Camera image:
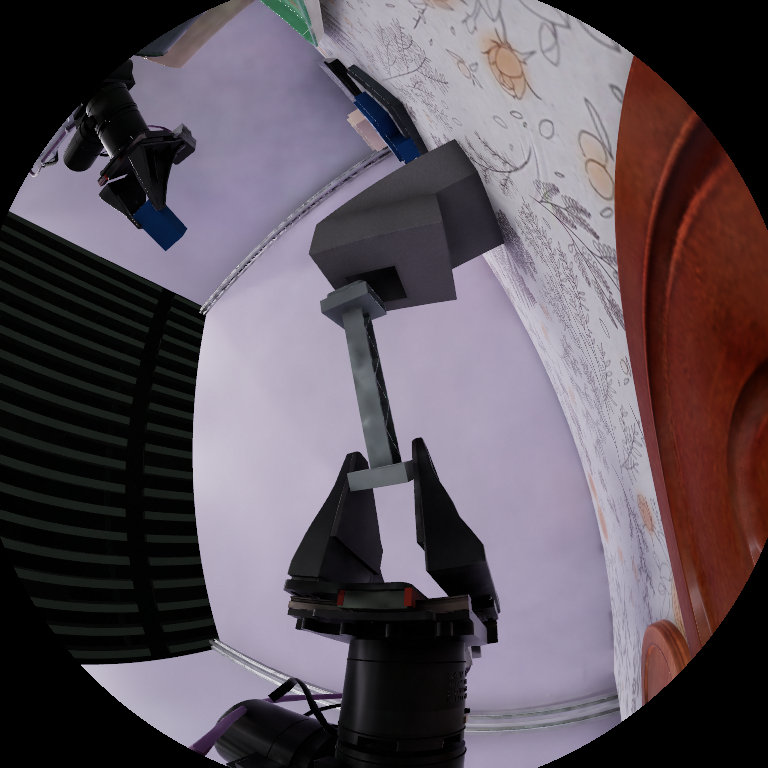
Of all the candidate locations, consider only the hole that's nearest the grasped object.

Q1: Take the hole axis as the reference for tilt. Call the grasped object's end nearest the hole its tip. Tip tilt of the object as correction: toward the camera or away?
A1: As correction, the tip should be tilted 5° away from the camera.
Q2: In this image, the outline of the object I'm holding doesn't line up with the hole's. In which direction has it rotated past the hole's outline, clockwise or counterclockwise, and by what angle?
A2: Counterclockwise, 4°.
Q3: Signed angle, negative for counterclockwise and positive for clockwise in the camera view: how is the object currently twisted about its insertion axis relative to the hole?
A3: -4°
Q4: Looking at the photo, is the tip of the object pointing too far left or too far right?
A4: It's pointing too far left.
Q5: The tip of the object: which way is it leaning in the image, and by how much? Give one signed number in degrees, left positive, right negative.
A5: 12°
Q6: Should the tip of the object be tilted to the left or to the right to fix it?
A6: The tip should be tilted to the right.
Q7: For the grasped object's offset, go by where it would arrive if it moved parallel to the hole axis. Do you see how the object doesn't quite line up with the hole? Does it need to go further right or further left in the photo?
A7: It needs to go further right.
